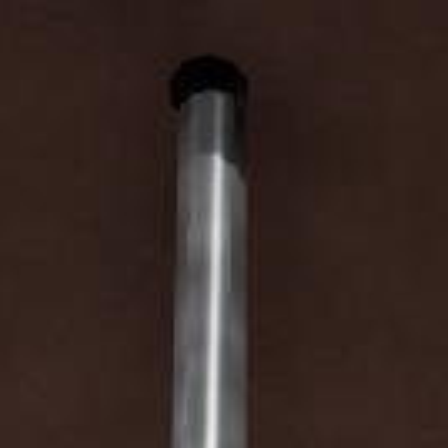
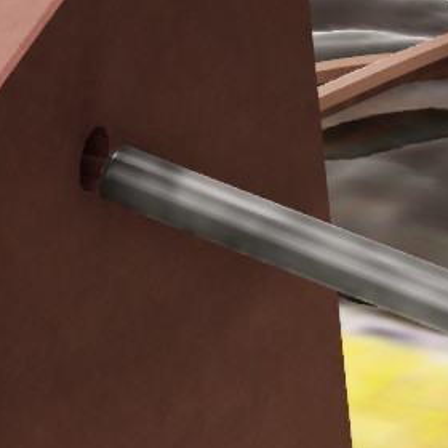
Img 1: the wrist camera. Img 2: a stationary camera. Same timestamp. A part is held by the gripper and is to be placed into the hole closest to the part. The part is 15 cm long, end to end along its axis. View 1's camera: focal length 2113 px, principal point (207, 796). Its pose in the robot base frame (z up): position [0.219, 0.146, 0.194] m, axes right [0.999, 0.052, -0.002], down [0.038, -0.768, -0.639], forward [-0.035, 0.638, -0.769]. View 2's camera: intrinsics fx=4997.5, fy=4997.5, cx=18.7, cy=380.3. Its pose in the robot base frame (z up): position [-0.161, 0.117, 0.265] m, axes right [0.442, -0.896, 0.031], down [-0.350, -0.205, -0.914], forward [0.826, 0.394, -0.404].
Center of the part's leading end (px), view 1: (212, 111)
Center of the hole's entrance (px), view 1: (209, 92)
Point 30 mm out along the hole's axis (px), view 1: (185, 343)
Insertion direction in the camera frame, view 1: [0.05, -0.77, 0.64]
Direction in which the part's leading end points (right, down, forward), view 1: [0.01, -0.88, 0.48]
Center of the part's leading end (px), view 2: (108, 170)
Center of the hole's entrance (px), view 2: (94, 159)
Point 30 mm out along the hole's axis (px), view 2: (411, 225)
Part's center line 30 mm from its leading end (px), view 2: (420, 291)
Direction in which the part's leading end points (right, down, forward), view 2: [-0.89, -0.36, 0.27]
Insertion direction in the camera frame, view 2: [-0.90, -0.20, 0.39]
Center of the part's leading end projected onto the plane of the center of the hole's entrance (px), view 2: (95, 167)
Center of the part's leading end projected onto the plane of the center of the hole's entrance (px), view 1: (213, 102)
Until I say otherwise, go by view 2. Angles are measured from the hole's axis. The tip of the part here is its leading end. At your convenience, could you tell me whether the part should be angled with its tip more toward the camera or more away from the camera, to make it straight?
Away
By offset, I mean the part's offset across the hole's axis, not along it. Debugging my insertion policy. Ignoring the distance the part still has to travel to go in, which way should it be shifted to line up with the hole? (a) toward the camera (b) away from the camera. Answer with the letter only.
a
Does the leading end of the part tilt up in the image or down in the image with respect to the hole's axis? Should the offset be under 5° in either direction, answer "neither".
Up
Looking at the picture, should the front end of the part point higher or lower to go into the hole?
lower
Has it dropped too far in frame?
Yes
